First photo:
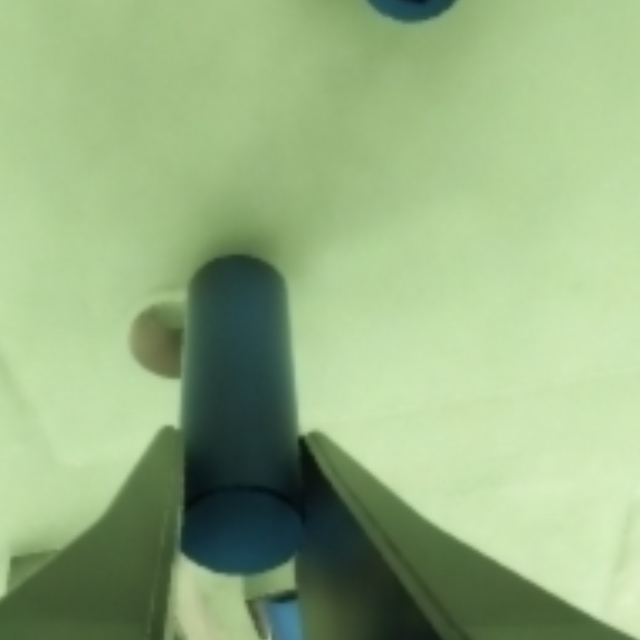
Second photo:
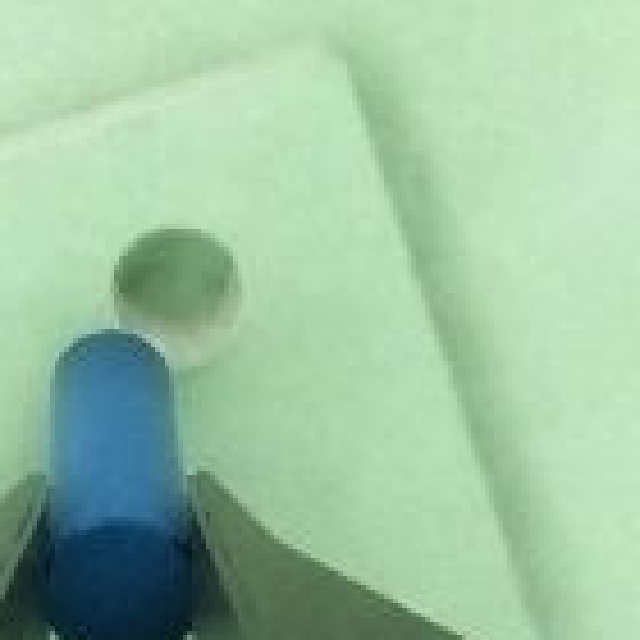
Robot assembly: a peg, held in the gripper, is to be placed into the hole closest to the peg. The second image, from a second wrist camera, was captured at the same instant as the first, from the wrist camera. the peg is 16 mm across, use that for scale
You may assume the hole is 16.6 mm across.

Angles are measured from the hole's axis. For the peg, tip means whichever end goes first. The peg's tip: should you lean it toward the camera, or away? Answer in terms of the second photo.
away
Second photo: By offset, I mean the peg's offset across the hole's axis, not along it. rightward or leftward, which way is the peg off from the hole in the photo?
leftward
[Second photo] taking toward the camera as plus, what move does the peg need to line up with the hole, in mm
+11.3 mm
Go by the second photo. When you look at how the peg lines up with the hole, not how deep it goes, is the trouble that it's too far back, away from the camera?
Yes
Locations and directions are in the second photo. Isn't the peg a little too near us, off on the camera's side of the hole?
No
